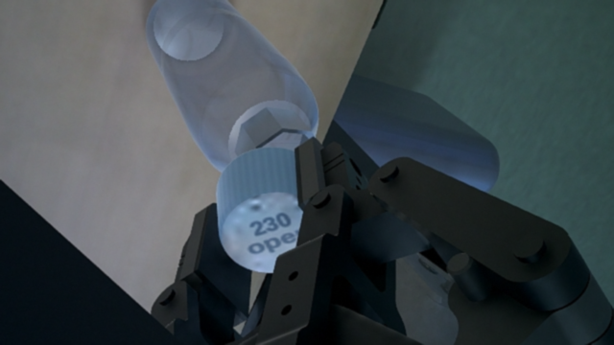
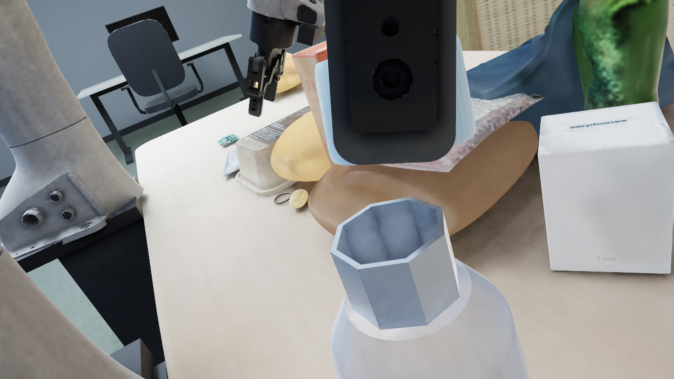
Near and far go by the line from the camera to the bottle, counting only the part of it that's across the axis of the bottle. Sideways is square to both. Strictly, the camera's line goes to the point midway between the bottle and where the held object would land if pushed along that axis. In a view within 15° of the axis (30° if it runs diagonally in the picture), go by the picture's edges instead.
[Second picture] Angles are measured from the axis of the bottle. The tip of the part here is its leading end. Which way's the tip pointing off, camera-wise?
Toward the camera.
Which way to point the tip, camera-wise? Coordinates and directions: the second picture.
Away from the camera.
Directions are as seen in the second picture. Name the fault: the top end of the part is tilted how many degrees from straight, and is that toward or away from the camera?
14 degrees away from the camera
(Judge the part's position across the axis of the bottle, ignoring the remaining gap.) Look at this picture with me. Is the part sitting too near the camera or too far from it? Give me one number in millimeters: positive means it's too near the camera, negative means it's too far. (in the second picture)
-8 mm
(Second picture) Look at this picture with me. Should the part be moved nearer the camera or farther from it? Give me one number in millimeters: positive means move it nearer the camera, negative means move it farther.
+8 mm
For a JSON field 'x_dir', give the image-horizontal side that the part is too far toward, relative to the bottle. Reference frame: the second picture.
right
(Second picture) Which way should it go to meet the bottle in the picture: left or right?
Left
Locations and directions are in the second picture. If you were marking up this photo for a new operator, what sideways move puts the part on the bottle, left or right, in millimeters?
Left, 9 mm
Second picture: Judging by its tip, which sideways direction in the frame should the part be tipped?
Right
